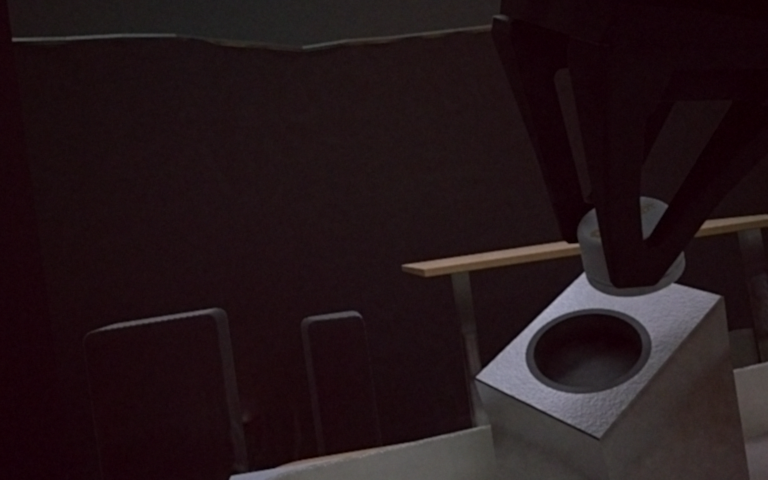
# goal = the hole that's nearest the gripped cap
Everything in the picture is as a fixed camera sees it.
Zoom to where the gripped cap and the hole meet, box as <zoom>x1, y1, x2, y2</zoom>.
<zoom>348, 60, 768, 480</zoom>
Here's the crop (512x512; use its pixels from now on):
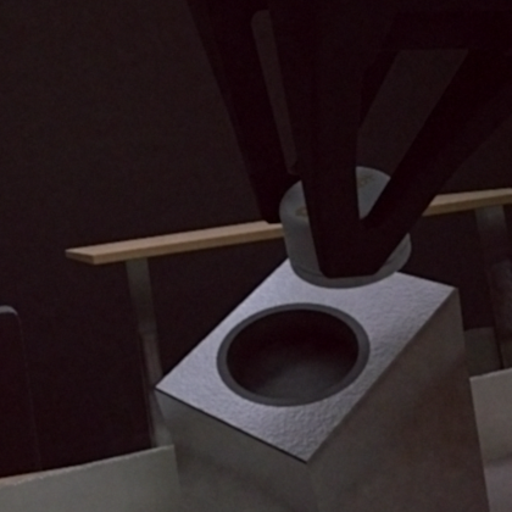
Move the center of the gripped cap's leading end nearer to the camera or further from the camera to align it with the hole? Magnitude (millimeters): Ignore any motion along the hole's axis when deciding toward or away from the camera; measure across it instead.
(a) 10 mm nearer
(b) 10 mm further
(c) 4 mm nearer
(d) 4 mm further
a
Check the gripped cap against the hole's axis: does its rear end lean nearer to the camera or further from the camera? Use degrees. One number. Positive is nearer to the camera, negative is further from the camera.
-1.2
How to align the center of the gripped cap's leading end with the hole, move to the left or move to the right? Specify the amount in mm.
21 mm left
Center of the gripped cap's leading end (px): (348, 254)
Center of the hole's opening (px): (290, 351)
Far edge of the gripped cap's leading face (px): (339, 223)
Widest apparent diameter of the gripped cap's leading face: 122 px
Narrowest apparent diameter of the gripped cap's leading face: 67 px
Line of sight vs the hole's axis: 48.0°
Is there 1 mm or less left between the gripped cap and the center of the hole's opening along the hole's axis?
No
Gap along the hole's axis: 22 mm
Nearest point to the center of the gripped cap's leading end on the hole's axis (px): (275, 290)
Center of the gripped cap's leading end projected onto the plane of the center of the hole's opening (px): (360, 316)
